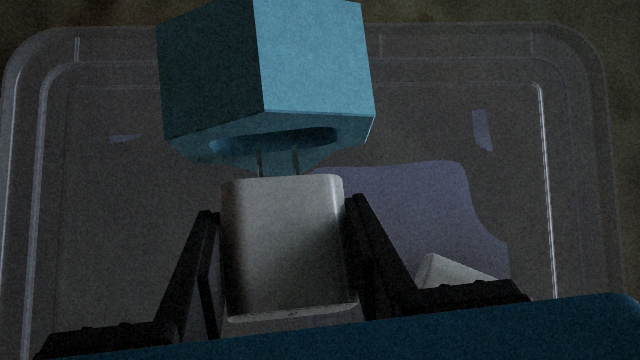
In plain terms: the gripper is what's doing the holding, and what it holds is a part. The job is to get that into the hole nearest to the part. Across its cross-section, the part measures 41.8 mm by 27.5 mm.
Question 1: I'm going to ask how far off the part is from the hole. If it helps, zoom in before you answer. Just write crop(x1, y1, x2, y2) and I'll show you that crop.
crop(140, 60, 440, 360)
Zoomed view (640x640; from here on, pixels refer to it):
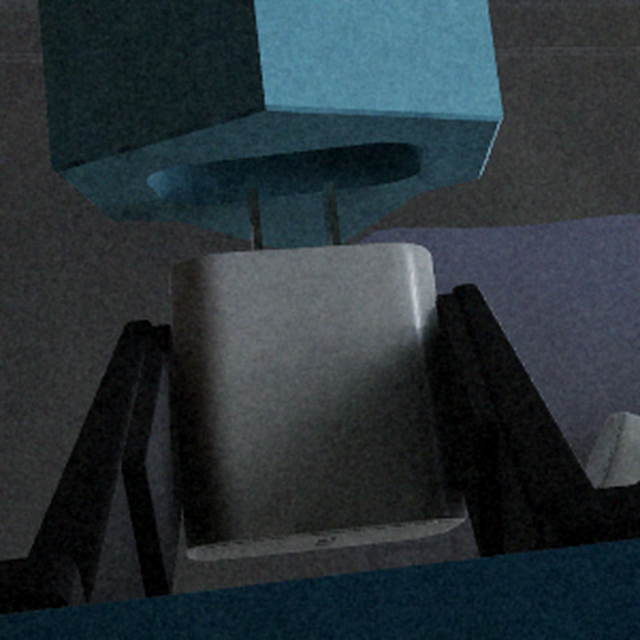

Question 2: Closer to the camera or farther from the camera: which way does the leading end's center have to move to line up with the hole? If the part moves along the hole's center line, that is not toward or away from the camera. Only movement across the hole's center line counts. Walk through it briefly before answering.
Leading end at (289,185), hole at (288,175)
Gap along the axis ≈ 0.3 mm
Pushed straight in, it lands at (289,183)
Its miss has a component of 7.9 px farther from the camera
Scale that way ≈ 1.4 px/mm
Offset = 7.9 / 1.4 = 5.6 mm
=> Closer

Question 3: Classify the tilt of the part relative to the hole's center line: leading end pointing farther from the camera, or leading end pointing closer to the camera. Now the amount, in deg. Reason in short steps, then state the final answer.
If it were straight, the part would be seen about 77° from end-on
It's seen about 68° from end-on
Its tail end leans 77 - 68 = 9° closer to the camera, so its leading end points farther from the camera
=> Farther, 9 deg

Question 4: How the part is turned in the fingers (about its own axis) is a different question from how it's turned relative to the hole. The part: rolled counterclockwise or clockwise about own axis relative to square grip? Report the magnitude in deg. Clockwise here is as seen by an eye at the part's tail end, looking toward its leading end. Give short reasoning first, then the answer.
Across its leading end, its midline runs from (247,187) to (331,183)
Square in the fingers, that would run from (247,189) to (331,181)
So it's rolled about 8° clockwise
=> Clockwise, 8 deg

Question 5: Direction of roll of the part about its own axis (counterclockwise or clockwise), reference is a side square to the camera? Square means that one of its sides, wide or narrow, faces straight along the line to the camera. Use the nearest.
Clockwise

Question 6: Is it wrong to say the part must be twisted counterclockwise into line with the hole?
No

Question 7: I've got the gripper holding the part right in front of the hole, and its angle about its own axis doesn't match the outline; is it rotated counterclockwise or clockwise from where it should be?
It's rotated 10° clockwise from where it should be.

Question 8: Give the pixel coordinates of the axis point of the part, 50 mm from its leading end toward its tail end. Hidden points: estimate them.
(319,485)

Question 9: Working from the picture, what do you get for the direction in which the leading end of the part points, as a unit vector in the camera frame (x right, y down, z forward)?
[-0.12, -0.94, 0.31]

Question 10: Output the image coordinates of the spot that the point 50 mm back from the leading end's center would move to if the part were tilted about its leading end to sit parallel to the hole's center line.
(322,487)
